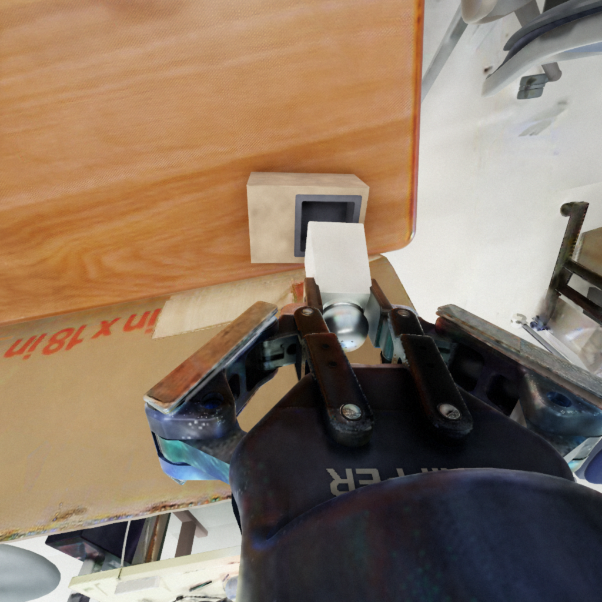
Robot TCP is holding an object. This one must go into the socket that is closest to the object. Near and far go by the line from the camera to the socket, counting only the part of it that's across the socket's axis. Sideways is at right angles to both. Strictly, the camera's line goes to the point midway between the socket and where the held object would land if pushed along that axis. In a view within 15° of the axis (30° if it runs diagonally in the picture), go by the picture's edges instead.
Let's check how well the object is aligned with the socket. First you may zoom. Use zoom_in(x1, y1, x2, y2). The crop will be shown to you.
zoom_in(230, 180, 450, 400)
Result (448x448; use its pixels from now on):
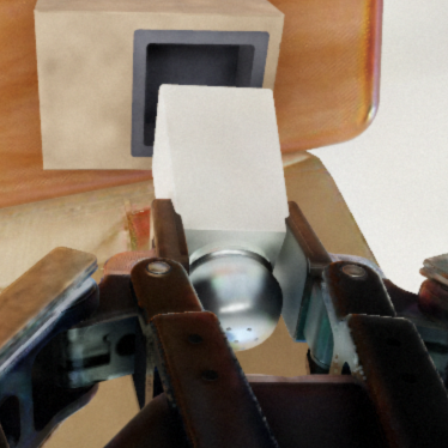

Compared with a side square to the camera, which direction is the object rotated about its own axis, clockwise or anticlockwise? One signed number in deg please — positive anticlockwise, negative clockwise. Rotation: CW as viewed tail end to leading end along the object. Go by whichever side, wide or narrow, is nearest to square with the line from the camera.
-14

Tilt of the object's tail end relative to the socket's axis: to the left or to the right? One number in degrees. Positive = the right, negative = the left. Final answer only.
-10

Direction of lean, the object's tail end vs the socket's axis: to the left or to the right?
left

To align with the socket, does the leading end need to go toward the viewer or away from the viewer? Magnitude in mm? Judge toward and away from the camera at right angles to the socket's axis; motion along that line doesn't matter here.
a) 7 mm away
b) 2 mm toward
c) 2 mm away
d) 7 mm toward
d

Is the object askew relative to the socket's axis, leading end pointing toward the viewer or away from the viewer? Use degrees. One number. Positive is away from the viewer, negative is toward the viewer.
-14
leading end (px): (208, 130)
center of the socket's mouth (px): (197, 97)
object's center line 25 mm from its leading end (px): (215, 184)
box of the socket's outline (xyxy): [143, 43, 255, 146]
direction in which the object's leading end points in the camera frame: [-0.02, -0.76, 0.65]
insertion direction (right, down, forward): [-0.08, -0.54, 0.84]
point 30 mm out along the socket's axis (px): (211, 131)
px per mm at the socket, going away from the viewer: 2.8
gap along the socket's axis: 13 mm
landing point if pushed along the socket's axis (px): (202, 115)
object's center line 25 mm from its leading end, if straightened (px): (222, 163)
